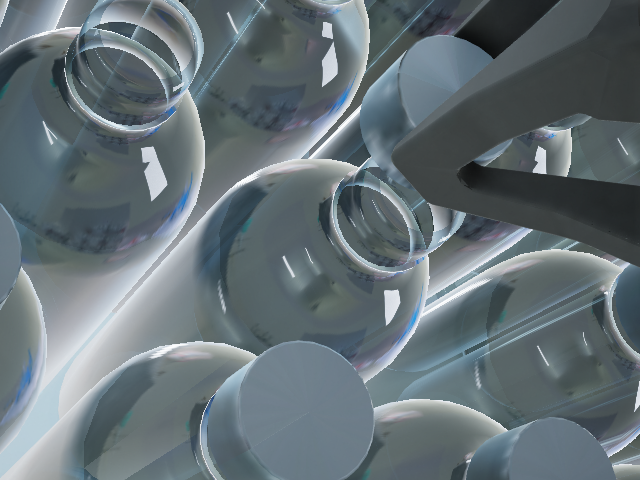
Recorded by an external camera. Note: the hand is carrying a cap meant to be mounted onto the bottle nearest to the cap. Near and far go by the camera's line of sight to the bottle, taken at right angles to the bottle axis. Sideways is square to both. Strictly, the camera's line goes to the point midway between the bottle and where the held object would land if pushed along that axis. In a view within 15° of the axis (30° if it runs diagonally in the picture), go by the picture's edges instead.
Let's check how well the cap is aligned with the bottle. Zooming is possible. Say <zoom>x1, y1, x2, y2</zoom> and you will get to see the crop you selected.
<zoom>250, 60, 520, 330</zoom>
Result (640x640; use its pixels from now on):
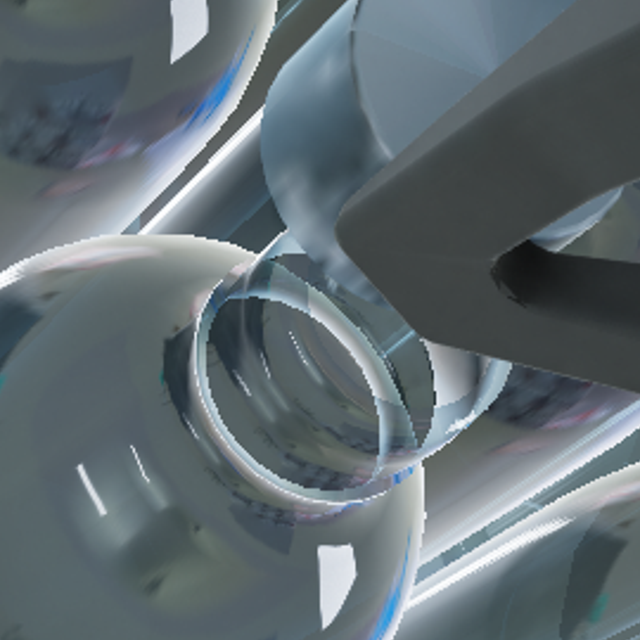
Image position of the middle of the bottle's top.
(402, 308)
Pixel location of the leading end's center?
(400, 171)
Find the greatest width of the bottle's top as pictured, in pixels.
265 px
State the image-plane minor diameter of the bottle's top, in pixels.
207 px
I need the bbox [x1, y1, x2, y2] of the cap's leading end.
[260, 31, 534, 316]
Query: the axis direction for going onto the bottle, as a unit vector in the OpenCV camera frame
[-0.42, 0.35, 0.84]
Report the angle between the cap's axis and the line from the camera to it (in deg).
40°
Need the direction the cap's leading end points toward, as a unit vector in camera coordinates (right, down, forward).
[-0.42, 0.35, 0.84]
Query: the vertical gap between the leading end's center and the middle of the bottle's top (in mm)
12.3 mm
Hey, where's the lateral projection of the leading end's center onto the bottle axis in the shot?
(470, 254)
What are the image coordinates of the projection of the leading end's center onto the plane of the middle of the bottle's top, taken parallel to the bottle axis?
(335, 229)
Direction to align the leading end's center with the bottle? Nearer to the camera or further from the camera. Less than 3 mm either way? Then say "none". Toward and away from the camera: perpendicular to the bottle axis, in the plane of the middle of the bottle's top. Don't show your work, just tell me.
none
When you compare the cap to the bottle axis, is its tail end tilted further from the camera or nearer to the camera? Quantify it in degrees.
0°
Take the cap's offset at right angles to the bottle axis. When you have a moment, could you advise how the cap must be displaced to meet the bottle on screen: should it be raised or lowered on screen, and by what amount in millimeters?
Lowered, 9.6 mm
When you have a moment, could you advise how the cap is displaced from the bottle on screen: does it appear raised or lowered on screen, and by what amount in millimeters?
Raised, 9.6 mm
